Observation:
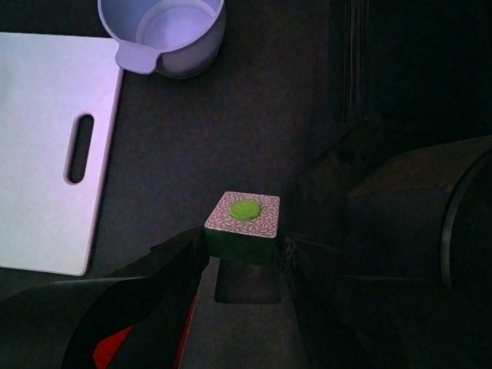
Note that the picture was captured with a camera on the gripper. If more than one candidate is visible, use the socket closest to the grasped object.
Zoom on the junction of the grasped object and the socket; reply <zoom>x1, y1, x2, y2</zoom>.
<zoom>140, 170, 330, 360</zoom>
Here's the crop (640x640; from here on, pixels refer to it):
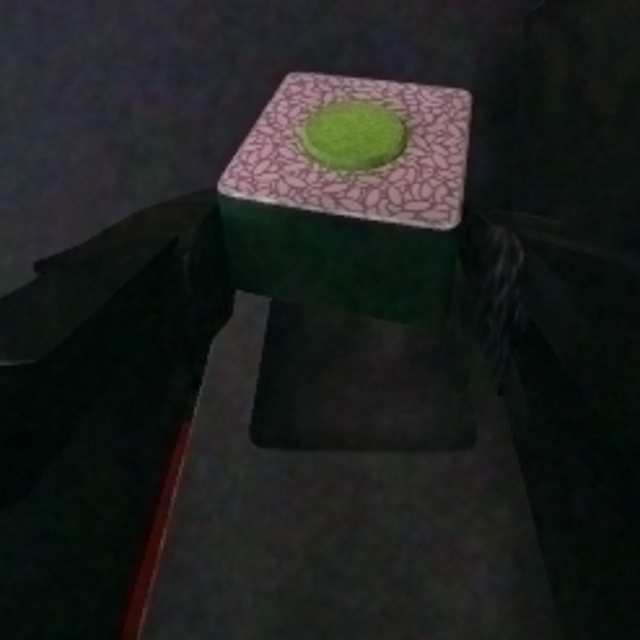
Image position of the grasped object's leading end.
[358, 227]
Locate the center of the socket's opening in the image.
[363, 340]
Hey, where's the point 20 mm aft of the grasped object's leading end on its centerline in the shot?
[358, 140]
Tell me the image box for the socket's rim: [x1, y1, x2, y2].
[245, 258, 482, 452]
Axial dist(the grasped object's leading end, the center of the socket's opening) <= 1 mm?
No
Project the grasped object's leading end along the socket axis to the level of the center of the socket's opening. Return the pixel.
[361, 326]
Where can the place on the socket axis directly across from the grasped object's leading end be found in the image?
[361, 240]
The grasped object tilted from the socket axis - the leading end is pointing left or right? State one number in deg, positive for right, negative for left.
-0.8
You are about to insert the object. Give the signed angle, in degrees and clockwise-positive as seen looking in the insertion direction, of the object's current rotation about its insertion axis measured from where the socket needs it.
+11.4°
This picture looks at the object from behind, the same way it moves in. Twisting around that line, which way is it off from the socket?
Clockwise.
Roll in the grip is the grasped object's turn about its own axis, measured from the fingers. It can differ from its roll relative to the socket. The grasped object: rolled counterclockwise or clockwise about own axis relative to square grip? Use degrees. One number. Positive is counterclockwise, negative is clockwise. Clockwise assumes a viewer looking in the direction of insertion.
-12.0
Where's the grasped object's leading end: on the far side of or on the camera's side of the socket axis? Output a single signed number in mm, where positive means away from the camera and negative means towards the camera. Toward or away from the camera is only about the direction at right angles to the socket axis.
3
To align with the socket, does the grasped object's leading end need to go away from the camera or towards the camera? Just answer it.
Towards
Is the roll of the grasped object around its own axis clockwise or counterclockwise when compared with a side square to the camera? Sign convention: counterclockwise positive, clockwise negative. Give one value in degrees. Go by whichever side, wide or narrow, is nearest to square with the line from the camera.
-12.4
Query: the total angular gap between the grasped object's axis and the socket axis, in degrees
1.2°
